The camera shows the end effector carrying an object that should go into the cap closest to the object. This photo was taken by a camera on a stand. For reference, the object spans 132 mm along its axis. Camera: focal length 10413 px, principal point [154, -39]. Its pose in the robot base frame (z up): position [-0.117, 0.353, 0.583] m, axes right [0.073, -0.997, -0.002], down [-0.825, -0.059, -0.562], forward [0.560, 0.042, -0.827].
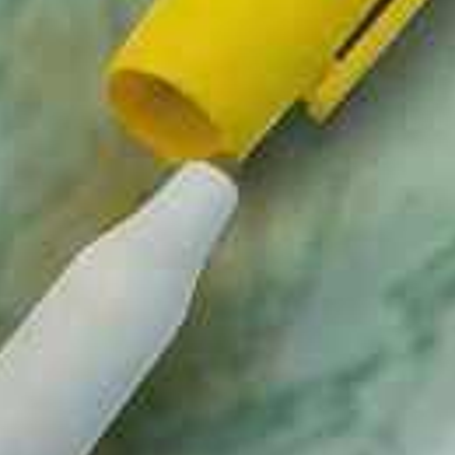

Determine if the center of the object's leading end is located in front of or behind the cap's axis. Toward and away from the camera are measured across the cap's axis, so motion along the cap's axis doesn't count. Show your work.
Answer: Leading end at [234, 154], cap at [168, 122]
Gap along the axis ≈ 2.3 mm
Pushed straight in, it lands at [253, 129]
Its miss has a component of 47.0 px toward the viewer
Scale that way ≈ 6.83 px/mm
Offset = 47.0 / 6.83 = 6.9 mm
=> In front

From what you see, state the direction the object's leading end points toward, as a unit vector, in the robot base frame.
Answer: [0.86, -0.50, 0.06]

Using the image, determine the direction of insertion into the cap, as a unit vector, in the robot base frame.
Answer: [0.87, -0.49, 0.01]

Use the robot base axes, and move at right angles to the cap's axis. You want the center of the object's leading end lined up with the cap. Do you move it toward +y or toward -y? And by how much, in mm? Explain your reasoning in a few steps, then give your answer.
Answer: Move to the right ≈ -4.7 mm, along [-0.46, -0.82, -0.34]
Move away from the viewer ≈ 6.9 mm, along [0.18, 0.29, -0.94]
y: -4.7 × -0.82 + 6.9 × 0.29 = 5.9 mm
=> +y, 5.9 mm

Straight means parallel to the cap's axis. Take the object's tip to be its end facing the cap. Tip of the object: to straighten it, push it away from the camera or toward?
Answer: Away

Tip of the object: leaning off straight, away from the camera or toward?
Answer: Toward

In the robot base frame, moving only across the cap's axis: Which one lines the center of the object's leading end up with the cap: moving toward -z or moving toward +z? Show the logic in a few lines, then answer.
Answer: Move to the right ≈ -4.7 mm, along [-0.46, -0.82, -0.34]
Move away from the viewer ≈ 6.9 mm, along [0.18, 0.29, -0.94]
z: -4.7 × -0.34 + 6.9 × -0.94 = -4.9 mm
=> -z

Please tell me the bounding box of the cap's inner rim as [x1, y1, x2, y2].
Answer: [109, 71, 226, 172]

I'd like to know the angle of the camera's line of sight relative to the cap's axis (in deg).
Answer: 63°

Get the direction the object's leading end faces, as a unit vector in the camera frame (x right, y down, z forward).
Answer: [0.56, -0.72, 0.41]

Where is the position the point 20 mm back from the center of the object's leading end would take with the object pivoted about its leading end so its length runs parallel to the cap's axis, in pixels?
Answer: [63, 371]

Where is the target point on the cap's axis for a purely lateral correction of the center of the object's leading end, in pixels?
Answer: [148, 146]
